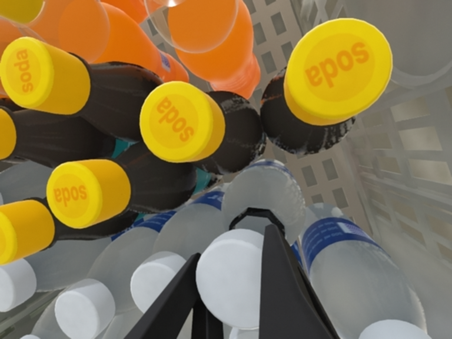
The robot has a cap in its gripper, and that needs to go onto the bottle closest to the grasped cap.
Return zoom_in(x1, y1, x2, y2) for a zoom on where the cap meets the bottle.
zoom_in(150, 179, 310, 339)
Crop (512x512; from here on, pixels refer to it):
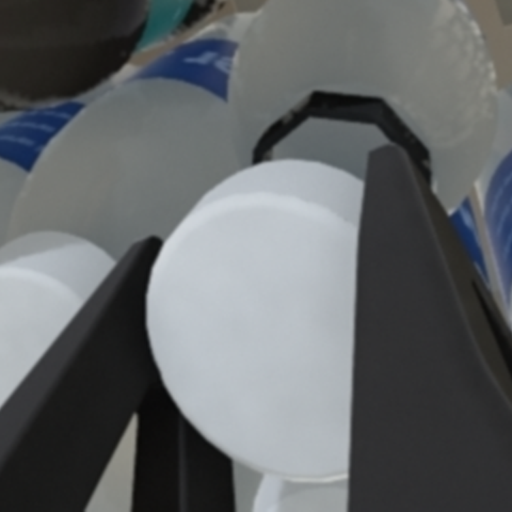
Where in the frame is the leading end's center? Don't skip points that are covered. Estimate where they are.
[303, 285]
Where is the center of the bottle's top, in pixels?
[337, 196]
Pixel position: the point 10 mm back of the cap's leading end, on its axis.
[280, 331]
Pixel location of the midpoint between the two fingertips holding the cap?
[284, 225]
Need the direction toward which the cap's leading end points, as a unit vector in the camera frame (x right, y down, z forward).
[0.32, -0.04, 0.95]
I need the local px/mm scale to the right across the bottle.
7.8
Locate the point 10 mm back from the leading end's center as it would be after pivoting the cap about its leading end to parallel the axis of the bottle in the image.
[289, 339]
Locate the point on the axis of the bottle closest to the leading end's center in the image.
[328, 240]
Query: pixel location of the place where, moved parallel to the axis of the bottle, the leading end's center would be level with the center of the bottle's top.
[315, 236]
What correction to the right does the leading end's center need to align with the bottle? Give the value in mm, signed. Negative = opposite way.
1.6
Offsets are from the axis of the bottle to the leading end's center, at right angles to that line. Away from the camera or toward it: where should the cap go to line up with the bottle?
Toward it
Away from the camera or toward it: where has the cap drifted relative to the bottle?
Away from it
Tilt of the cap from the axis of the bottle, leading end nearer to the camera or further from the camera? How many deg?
further, 2.3 deg
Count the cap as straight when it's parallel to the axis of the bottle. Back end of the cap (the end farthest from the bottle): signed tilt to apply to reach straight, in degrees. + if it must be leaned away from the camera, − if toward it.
2.3°
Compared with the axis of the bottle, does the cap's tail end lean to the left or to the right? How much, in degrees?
left, 6.5 deg
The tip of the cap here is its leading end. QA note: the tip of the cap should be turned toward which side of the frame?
Left
